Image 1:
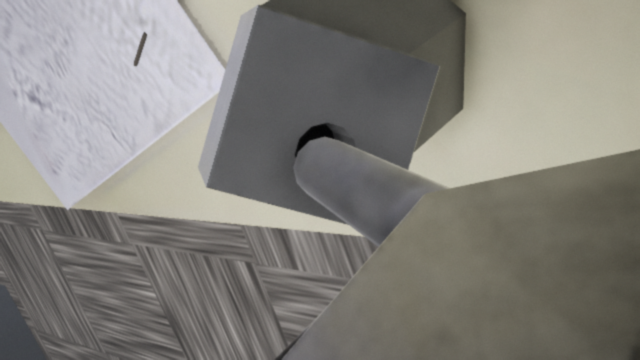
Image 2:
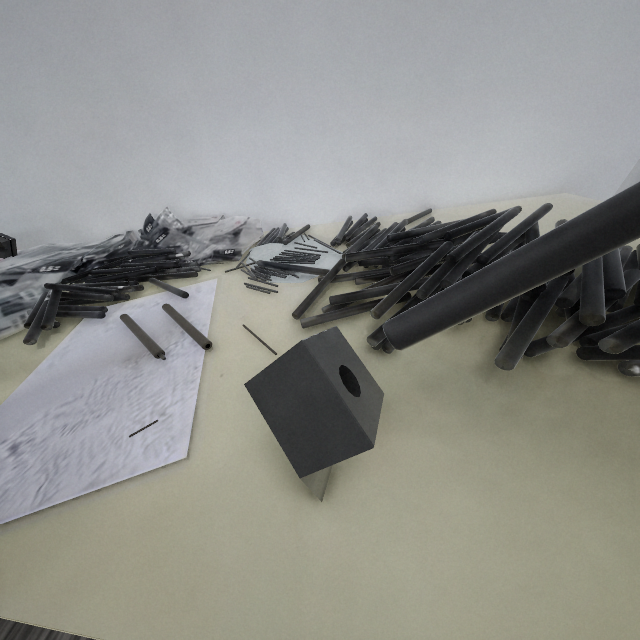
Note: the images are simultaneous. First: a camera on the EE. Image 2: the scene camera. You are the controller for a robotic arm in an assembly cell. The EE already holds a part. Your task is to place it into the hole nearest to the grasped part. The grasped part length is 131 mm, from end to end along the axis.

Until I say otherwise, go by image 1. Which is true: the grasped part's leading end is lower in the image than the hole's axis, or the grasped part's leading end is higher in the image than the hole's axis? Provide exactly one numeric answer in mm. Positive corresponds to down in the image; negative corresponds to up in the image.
-0.5

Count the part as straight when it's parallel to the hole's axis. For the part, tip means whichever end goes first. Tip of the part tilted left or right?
Left

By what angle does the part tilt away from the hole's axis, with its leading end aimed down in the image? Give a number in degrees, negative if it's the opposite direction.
-2

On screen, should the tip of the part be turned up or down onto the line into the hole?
down
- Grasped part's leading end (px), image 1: (321, 166)
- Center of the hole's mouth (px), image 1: (326, 154)
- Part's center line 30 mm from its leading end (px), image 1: (380, 199)
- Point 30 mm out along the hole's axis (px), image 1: (364, 174)
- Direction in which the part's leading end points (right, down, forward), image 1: [-0.28, -0.18, 0.94]
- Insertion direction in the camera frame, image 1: [-0.21, -0.14, 0.97]
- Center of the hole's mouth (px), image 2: (350, 380)
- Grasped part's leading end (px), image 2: (389, 338)
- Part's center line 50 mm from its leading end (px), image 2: (571, 244)
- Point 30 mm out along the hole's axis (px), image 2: (421, 338)
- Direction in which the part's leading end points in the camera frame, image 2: [-0.77, 0.50, 0.39]
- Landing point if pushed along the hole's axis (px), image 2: (340, 368)
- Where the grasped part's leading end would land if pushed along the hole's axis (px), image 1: (299, 153)

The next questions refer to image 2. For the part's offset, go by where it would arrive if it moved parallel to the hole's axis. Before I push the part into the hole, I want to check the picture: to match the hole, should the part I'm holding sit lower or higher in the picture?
lower

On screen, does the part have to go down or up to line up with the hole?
Down
